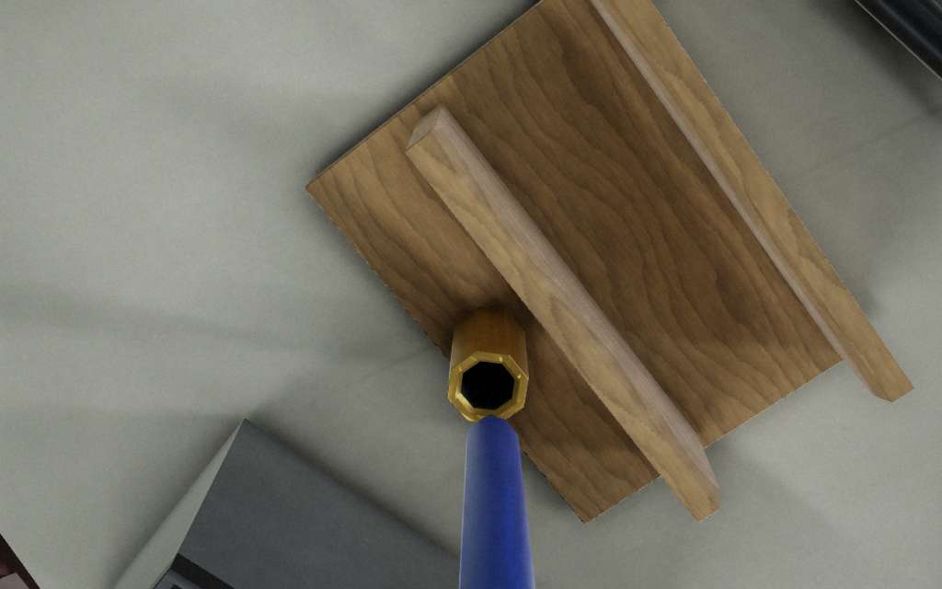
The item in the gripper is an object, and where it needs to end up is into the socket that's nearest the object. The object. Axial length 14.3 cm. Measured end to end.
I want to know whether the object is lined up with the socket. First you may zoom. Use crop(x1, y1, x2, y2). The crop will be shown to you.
crop(400, 310, 610, 520)
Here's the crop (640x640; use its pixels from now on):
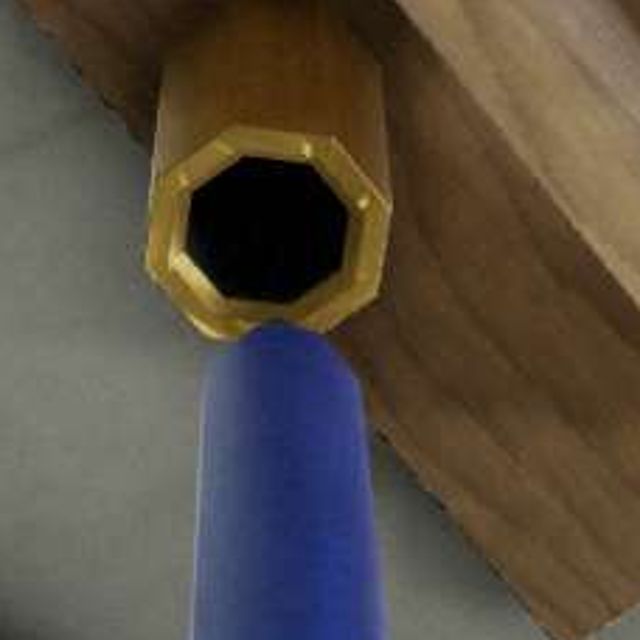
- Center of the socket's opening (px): (266, 237)
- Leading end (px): (277, 336)
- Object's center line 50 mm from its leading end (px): (285, 599)
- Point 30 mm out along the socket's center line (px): (266, 442)
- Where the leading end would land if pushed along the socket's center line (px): (277, 310)
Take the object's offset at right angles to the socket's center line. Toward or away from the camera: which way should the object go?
Toward the camera
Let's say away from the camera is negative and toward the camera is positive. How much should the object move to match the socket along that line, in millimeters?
+5.7 mm
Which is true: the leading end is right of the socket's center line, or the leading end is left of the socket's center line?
Right
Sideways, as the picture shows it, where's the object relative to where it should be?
Too far right
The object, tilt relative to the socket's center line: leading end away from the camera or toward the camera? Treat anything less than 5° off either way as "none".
Away
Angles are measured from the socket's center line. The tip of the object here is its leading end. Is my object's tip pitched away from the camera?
Yes.
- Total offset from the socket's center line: 5.8 mm
